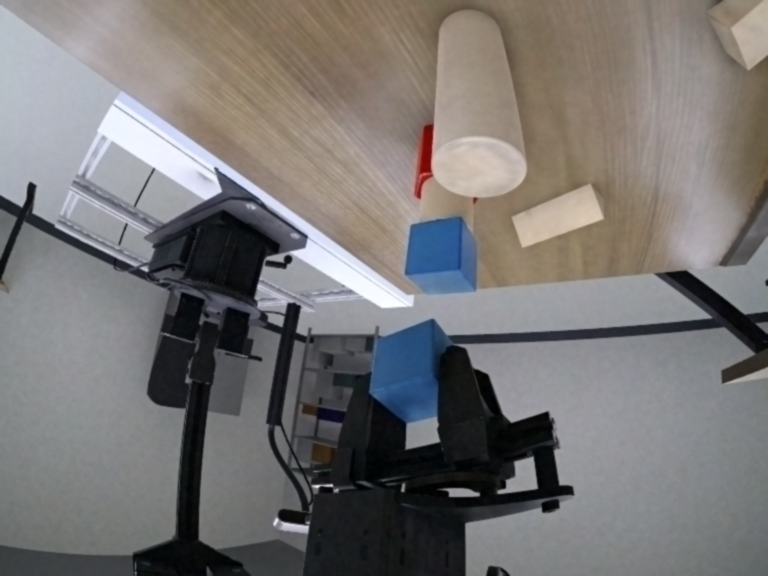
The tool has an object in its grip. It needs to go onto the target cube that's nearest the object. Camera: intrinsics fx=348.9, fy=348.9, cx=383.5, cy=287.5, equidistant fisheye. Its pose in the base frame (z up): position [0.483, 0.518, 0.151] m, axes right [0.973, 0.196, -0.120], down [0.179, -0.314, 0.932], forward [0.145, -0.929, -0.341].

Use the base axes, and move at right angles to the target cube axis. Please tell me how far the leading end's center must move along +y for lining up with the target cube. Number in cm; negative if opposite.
-0.11
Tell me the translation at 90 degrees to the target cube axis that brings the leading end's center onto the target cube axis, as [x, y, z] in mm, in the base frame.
[8.3, -1.1, 0.0]
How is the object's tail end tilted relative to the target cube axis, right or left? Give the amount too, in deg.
4° right
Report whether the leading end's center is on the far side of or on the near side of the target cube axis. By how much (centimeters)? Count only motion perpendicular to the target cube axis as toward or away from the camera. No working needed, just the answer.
0.35 cm to the near side
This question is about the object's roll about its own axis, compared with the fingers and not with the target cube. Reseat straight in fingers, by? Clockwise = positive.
-3°
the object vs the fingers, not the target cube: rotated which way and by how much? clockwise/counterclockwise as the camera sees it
clockwise, 3°
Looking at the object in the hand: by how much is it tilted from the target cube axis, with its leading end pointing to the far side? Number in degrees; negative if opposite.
+29
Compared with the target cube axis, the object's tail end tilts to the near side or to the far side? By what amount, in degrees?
29° to the near side
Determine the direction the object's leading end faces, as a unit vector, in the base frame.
[0.07, -0.48, -0.87]
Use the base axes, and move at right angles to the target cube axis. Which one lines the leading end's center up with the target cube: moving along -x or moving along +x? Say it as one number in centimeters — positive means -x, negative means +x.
-0.83
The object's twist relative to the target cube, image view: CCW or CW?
CCW
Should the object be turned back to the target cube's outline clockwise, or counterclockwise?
clockwise
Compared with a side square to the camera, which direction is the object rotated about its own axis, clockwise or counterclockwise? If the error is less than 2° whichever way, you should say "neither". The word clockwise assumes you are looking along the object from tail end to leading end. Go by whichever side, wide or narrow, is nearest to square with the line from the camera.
Counterclockwise
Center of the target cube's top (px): [441, 284]
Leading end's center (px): [420, 348]
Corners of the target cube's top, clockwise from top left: [403, 275], [460, 269], [477, 292], [426, 295]
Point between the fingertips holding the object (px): [420, 368]
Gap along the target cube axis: 3.34 cm
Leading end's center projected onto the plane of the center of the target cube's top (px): [426, 280]
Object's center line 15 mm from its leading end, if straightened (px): [417, 380]
